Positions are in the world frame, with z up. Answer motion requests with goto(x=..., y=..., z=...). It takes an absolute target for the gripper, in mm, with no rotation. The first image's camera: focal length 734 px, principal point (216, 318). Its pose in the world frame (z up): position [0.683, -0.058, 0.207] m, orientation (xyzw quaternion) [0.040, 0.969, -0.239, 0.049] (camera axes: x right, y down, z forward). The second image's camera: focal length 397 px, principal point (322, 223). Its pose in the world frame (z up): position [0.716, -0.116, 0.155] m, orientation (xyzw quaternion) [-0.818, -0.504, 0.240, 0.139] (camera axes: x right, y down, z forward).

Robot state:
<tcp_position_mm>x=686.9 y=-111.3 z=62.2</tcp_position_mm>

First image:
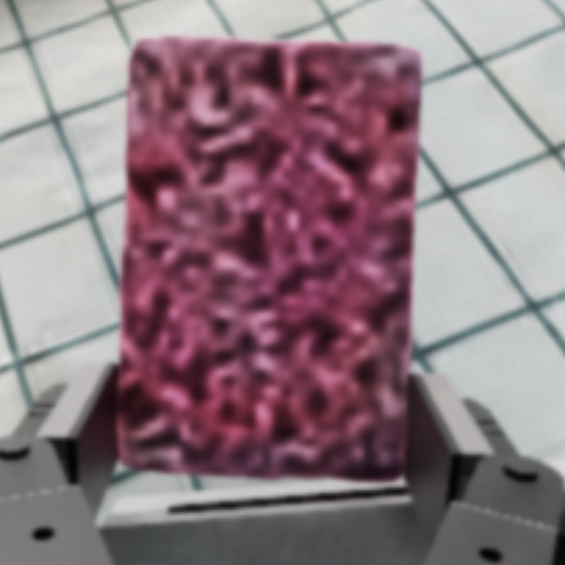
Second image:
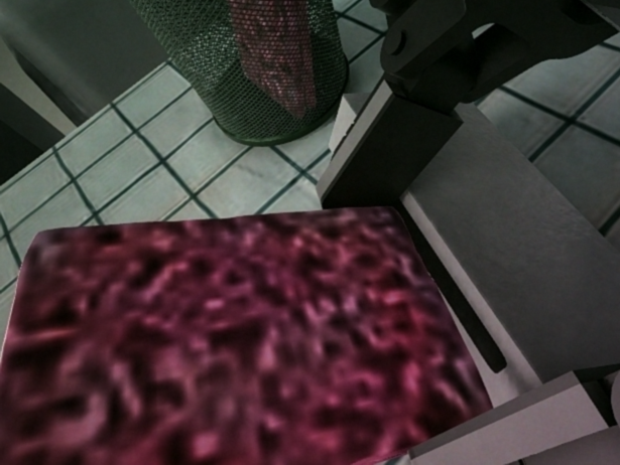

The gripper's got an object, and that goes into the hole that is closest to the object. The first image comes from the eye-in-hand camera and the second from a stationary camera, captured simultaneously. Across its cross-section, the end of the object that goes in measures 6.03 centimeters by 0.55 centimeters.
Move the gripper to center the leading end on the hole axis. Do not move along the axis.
goto(x=676.7, y=-112.2, z=60.5)
